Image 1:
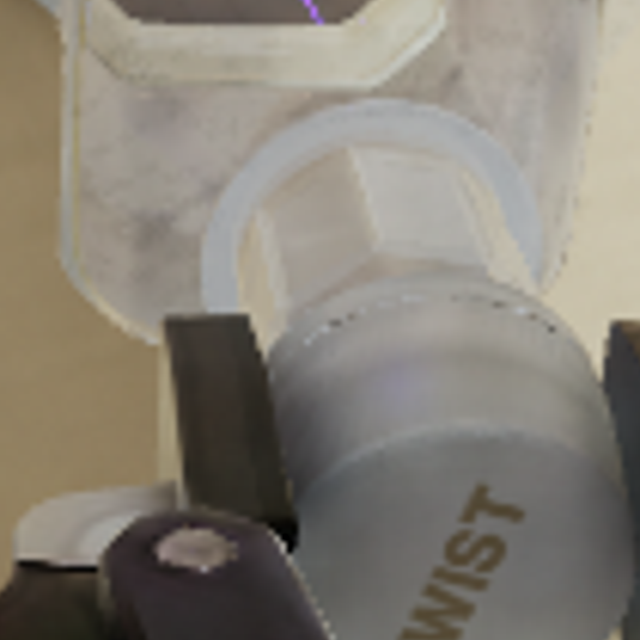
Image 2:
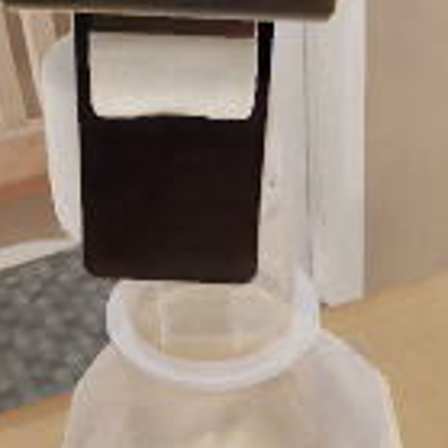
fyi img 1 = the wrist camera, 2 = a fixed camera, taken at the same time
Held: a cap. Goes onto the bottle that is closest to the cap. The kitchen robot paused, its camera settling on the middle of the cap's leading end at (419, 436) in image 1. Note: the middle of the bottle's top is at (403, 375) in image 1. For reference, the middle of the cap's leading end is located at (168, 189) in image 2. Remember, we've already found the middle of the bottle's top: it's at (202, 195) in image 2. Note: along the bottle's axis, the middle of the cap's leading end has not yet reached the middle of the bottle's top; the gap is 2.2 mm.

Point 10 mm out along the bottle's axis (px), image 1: (421, 439)
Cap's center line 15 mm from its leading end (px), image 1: (444, 540)
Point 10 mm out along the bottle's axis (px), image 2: (197, 134)
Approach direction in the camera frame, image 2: [0.09, 0.86, 0.50]
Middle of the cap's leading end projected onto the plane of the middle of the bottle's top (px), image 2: (169, 202)
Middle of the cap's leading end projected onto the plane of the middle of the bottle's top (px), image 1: (415, 422)
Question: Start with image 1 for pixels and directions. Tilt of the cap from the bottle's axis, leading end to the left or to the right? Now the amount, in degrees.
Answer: 1 deg right
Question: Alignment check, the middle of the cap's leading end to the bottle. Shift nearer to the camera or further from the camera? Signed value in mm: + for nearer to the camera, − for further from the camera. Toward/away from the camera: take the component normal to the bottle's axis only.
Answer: +4.9
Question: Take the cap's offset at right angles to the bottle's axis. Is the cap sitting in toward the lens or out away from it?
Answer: out
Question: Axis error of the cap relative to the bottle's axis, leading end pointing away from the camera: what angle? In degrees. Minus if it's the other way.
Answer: 0
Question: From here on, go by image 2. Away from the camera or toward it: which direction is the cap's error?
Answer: Toward the camera.
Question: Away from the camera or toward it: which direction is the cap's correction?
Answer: Away from the camera.
